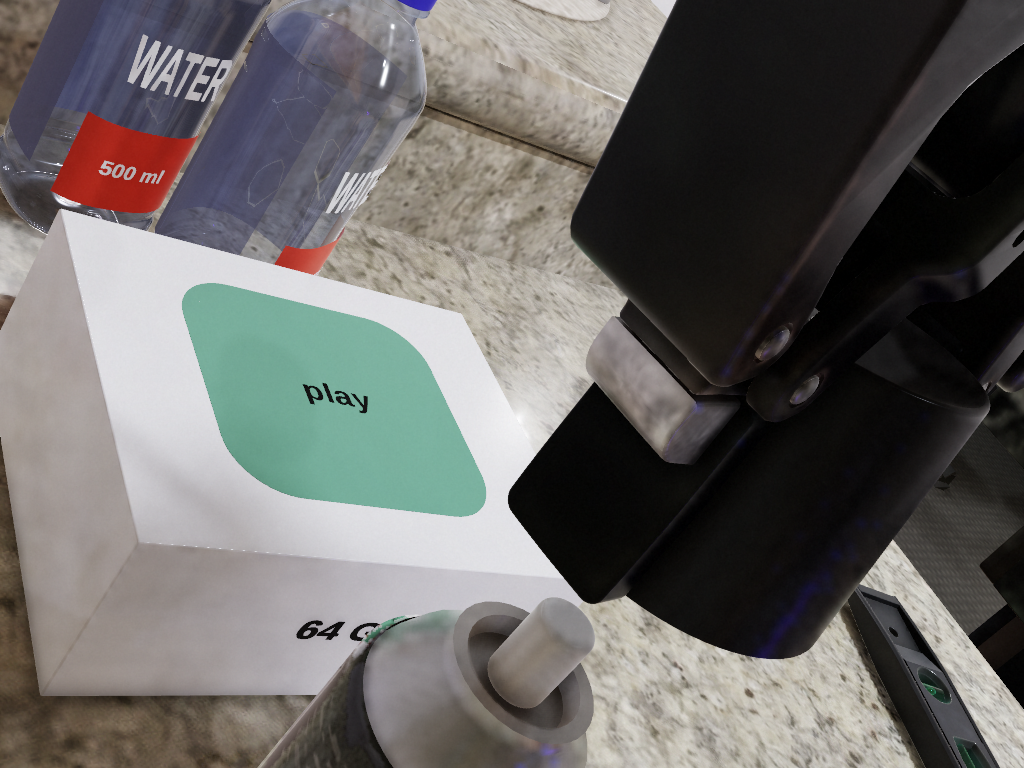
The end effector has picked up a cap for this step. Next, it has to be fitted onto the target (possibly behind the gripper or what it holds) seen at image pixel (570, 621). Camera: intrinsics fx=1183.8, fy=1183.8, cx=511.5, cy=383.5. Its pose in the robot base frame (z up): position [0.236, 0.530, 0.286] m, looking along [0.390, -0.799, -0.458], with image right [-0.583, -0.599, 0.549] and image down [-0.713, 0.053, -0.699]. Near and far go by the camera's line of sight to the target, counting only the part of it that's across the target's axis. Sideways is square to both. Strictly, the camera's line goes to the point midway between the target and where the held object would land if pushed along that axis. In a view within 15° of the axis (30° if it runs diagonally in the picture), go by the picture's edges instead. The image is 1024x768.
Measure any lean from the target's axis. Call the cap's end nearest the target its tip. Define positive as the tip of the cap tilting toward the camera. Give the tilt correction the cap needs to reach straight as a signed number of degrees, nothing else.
-2.9

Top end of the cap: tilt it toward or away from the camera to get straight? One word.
toward

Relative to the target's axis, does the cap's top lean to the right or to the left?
Left

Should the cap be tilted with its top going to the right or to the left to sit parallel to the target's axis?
Right

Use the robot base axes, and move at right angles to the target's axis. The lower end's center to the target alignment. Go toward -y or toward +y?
+y

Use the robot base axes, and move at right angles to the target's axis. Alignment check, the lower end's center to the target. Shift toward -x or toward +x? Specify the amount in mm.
+x, 3.9 mm

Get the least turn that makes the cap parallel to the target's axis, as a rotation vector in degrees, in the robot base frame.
[-1, -10, 0]

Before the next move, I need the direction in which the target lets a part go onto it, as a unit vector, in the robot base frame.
[0.00, 0.00, -1.00]

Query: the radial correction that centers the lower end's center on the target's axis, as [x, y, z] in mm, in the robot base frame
[3.9, 3.3, 0.0]
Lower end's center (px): (680, 545)
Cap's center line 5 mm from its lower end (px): (696, 522)
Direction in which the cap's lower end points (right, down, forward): [-0.45, 0.81, 0.38]
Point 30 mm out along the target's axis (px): (677, 508)
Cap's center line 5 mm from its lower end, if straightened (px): (700, 525)
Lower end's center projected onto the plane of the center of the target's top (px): (594, 635)
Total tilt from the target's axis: 9.8°
